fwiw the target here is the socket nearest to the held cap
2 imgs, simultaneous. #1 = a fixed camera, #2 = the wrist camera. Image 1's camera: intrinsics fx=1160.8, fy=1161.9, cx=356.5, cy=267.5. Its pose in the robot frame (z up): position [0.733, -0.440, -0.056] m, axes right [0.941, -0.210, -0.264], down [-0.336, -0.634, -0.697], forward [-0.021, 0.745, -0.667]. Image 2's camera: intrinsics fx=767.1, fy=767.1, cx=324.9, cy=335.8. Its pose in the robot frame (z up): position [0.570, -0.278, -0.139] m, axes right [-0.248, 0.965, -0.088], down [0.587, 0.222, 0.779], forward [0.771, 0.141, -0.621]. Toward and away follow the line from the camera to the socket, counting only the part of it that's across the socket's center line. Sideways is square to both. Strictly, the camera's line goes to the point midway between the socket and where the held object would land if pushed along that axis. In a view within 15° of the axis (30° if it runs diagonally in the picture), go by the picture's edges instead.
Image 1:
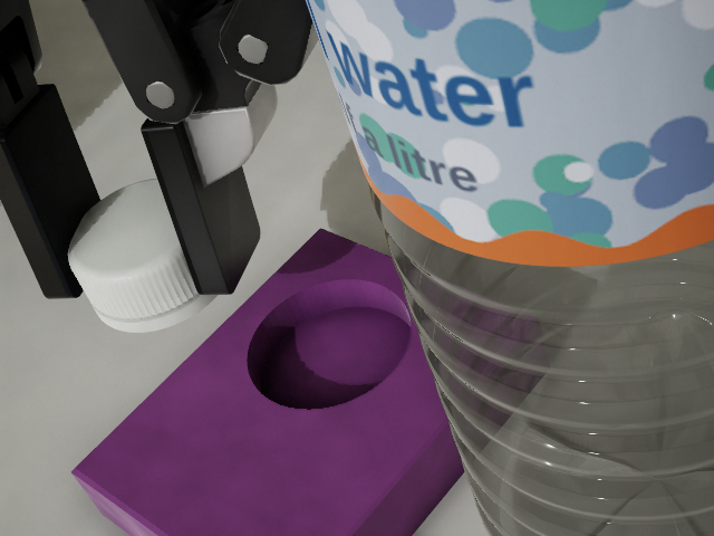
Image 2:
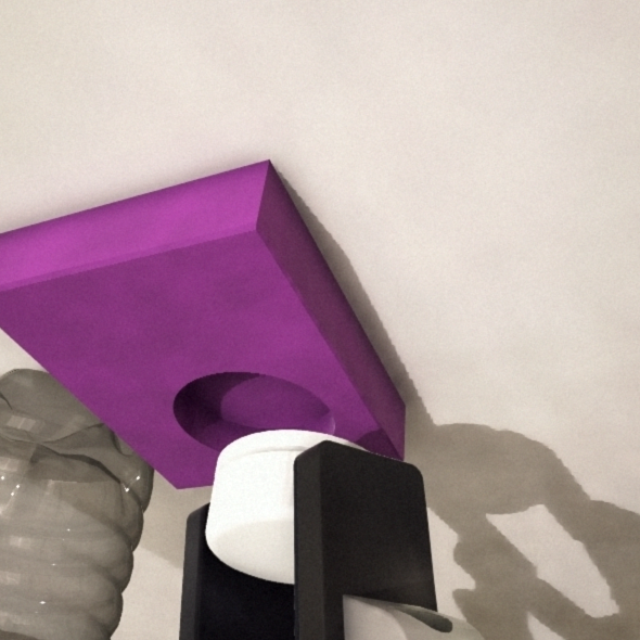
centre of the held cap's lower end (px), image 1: [164, 277]
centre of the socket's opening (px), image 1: [328, 341]
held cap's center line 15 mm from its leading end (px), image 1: [135, 223]
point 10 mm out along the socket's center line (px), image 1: [314, 309]
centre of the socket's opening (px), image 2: [253, 420]
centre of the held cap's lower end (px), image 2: [302, 474]
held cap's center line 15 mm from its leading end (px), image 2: [293, 555]
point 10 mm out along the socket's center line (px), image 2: [247, 459]
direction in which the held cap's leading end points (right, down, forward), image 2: [0.08, -0.78, 0.62]
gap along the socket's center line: 25 mm
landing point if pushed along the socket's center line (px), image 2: [315, 361]
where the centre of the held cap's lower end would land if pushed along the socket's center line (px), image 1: [207, 357]

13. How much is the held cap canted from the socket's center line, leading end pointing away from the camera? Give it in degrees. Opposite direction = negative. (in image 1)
0

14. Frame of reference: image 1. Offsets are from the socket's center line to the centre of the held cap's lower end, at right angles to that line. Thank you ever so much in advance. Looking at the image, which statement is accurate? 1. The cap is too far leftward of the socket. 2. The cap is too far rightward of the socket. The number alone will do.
1

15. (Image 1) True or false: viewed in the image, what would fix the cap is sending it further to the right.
True

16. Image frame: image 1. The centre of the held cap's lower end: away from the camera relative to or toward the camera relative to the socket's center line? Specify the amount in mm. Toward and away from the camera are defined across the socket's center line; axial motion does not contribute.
away, 12 mm

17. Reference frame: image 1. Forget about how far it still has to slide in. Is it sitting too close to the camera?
No

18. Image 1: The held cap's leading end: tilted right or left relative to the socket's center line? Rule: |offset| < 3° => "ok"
ok

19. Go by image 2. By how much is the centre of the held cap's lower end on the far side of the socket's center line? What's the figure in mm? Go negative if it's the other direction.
-25
